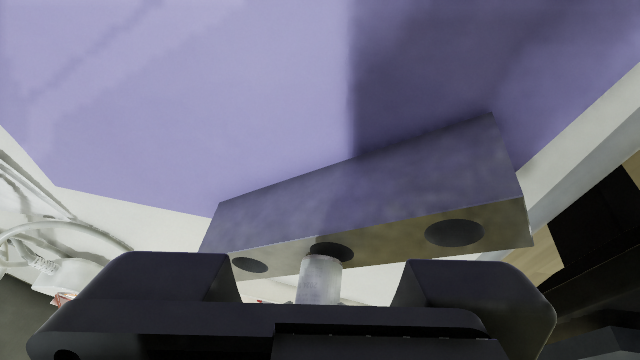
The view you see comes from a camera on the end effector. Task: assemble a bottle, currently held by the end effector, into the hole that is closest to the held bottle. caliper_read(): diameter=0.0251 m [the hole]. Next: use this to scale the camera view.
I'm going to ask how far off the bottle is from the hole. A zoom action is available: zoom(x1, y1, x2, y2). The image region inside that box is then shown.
zoom(280, 200, 390, 310)
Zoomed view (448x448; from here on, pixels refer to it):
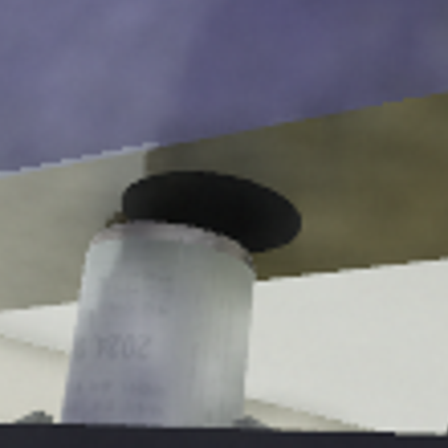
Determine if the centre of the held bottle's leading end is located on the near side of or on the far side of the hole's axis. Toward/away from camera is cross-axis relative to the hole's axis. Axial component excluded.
Far side
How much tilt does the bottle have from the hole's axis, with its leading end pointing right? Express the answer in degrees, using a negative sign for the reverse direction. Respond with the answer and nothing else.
-1
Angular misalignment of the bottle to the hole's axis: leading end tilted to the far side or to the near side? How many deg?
6° to the near side
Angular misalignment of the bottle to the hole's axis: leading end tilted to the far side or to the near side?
Near side
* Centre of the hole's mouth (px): (210, 215)
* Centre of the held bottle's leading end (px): (173, 246)
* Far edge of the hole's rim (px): (204, 252)
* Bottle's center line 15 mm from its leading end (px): (159, 355)
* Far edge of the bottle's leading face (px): (170, 270)
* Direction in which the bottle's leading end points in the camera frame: [0.13, -0.83, 0.54]
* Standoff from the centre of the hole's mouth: 1.8 mm
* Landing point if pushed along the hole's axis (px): (174, 234)
